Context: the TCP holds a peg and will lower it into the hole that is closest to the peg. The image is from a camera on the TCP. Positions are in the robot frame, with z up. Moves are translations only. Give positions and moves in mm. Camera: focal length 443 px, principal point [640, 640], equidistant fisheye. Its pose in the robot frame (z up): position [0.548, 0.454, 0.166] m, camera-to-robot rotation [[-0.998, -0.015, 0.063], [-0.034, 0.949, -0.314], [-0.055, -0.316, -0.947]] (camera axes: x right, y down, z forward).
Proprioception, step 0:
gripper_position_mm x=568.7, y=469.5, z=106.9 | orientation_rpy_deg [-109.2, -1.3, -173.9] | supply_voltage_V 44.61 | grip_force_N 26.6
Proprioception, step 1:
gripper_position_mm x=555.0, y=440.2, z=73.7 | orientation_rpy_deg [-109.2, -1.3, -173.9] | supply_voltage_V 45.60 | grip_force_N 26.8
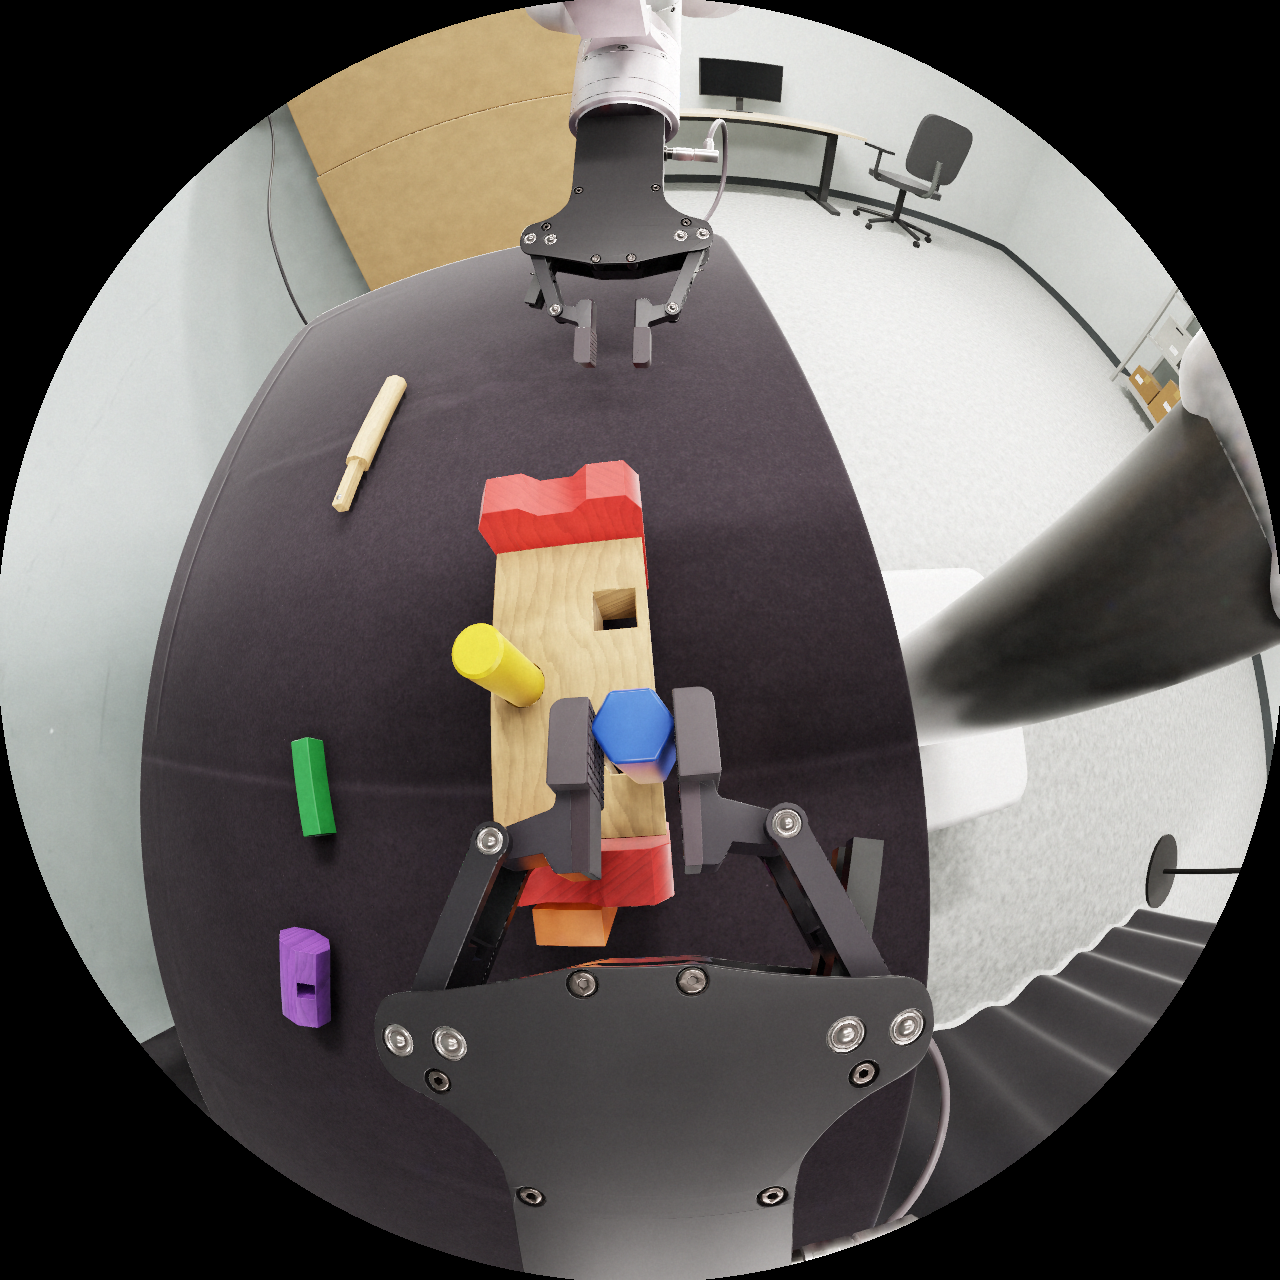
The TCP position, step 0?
x=568.7, y=469.5, z=106.9
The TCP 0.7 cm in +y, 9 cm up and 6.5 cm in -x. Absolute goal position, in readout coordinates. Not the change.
x=490.0, y=447.2, z=163.7
